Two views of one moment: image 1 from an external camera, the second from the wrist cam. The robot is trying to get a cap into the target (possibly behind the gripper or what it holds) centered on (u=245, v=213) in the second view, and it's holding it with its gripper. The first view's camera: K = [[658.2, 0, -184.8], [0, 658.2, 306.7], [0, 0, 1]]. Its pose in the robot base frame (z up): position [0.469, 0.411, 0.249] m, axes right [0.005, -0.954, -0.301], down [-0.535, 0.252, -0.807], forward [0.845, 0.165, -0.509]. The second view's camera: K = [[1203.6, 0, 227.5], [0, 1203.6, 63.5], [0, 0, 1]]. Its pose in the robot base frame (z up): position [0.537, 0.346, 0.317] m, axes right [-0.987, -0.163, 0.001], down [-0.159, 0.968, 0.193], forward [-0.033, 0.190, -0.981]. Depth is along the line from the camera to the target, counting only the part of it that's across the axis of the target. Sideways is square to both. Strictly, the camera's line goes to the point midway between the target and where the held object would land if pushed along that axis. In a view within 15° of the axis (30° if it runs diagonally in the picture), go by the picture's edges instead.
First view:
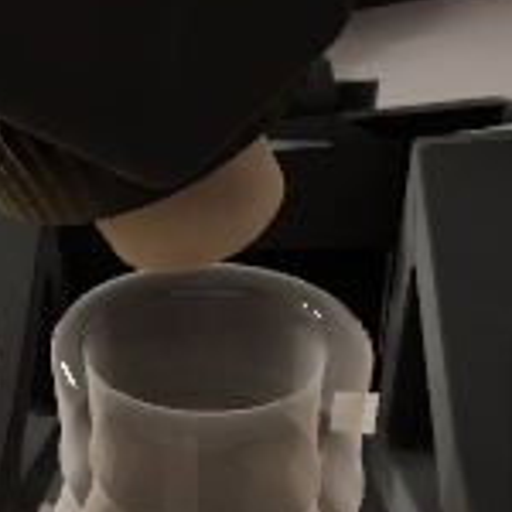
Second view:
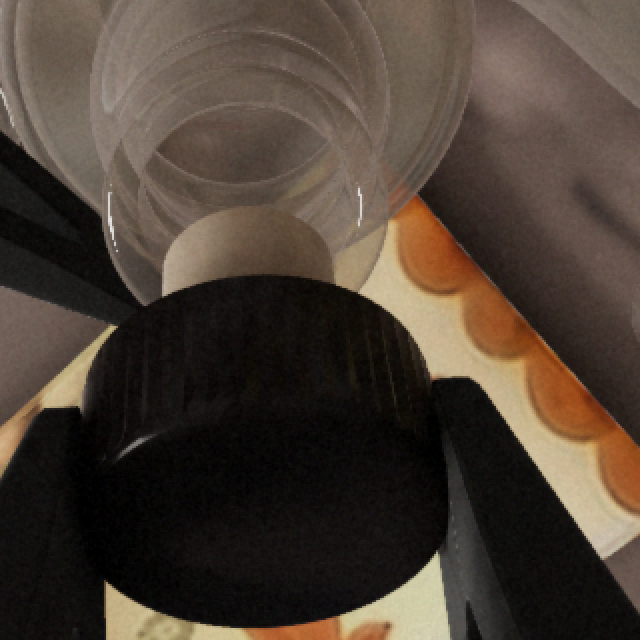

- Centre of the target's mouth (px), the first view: (194, 336)
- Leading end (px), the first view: (194, 215)
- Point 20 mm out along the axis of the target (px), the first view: (192, 169)
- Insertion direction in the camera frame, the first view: [0.30, 0.81, 0.51]
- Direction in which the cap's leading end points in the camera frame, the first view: [0.65, 0.58, 0.48]
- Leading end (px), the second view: (247, 263)
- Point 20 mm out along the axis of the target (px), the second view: (249, 285)
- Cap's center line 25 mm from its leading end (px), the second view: (264, 502)
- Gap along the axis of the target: 14.9 mm
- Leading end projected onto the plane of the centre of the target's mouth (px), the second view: (244, 212)
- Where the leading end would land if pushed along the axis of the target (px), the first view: (195, 335)
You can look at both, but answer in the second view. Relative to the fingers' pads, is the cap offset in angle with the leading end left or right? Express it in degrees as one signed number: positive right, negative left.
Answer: 0
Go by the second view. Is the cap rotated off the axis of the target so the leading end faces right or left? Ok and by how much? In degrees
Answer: Left, 1°
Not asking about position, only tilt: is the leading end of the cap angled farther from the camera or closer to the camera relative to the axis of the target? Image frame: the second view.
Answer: Closer
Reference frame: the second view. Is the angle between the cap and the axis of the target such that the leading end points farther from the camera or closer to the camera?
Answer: Closer
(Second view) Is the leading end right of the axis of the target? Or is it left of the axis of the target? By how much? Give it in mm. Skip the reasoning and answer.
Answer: Left, 0.1 mm
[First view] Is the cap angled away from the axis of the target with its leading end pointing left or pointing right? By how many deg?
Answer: Right, 19°
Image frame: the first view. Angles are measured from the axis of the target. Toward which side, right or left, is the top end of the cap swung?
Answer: left
